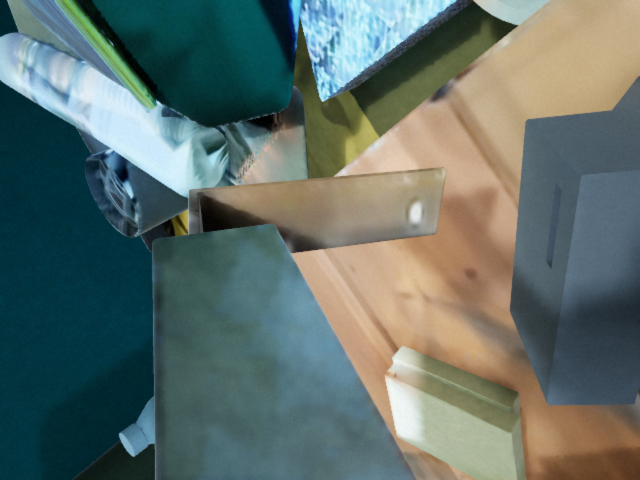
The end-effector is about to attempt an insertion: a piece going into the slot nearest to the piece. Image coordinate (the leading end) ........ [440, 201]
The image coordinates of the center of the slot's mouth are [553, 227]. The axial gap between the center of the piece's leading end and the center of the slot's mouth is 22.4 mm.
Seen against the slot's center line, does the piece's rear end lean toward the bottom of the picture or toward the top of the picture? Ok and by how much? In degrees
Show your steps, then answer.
Leading end at [440, 201]
50 mm back along its center line: [250, 218]
If it were straight, that would be at [258, 216]
The difference has a component of 3.6 px toward the bottom of the picture
At about 3.84 px/mm, that's 3.6 / 3.84 = 0.9 mm
Its rear end leans asin(0.9 / 50) = 1° that way, so its leading end points toward the top of the picture
So: Down, 1 degree
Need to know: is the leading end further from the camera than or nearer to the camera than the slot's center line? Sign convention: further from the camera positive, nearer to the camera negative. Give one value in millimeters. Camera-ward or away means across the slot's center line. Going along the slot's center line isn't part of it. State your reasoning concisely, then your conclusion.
Leading end at [440, 201], slot at [553, 227]
Gap along the axis ≈ 22.4 mm
Pushed straight in, it lands at [529, 194]
Its miss has a component of 21.5 px further from the camera
Scale that way ≈ 1.36 px/mm
Offset = 21.5 / 1.36 = 15.8 mm
So: +15.8
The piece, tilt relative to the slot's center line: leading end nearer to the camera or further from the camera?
Further
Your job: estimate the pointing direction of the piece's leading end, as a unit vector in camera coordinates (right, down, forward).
[0.97, -0.10, 0.22]
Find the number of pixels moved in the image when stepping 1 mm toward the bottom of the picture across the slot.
4.5
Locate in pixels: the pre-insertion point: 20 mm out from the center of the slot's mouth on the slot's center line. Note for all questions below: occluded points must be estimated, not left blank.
[460, 234]
